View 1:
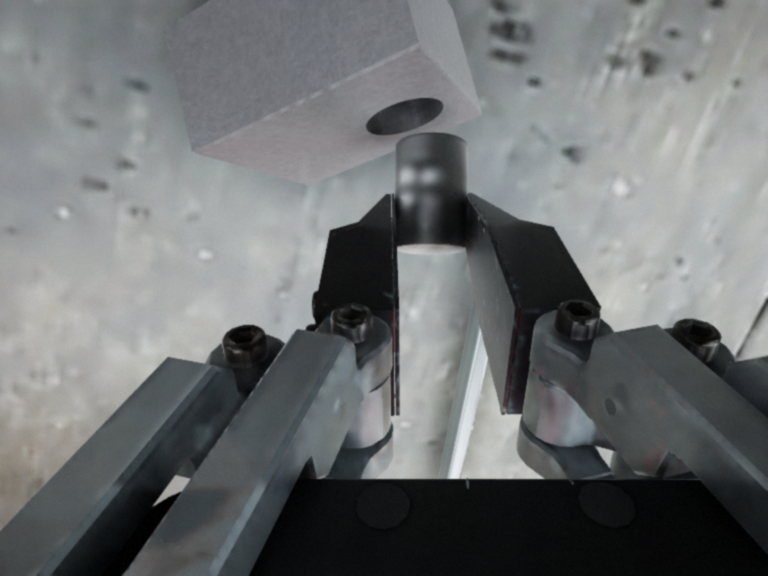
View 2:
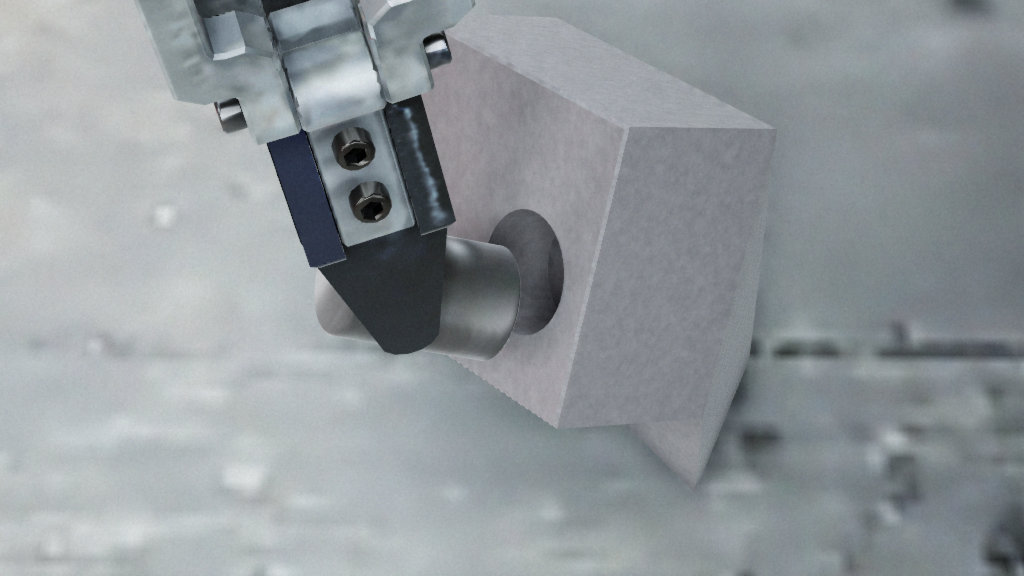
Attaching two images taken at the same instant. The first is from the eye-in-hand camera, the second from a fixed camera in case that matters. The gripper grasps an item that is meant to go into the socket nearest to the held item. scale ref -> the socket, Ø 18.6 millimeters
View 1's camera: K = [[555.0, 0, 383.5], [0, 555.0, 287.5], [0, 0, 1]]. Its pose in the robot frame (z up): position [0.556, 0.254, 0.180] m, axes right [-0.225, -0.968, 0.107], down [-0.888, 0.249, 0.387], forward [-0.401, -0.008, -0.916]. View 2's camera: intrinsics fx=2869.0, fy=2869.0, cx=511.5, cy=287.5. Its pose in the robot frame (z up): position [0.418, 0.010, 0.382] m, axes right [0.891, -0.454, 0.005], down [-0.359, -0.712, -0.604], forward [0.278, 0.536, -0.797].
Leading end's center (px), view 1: [431, 144]
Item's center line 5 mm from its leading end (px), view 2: [464, 298]
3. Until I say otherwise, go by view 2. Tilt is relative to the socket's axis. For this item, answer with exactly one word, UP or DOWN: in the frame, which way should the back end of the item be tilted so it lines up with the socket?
DOWN
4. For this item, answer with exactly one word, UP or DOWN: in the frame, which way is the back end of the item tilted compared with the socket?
UP
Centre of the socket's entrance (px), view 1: [404, 117]
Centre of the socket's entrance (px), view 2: [523, 272]
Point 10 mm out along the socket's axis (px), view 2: [470, 273]
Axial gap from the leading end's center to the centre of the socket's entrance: 7 mm
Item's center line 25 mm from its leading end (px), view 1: [430, 249]
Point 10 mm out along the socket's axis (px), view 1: [415, 157]
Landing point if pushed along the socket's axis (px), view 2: [533, 302]
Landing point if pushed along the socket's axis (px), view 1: [423, 115]
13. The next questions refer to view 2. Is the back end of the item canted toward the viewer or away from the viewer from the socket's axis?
Away
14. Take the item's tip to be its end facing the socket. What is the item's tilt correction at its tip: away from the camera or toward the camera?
The tip needs 12° away from the camera.
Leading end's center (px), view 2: [494, 303]
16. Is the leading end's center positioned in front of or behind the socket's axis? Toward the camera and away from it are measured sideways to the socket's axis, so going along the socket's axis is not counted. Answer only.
In front
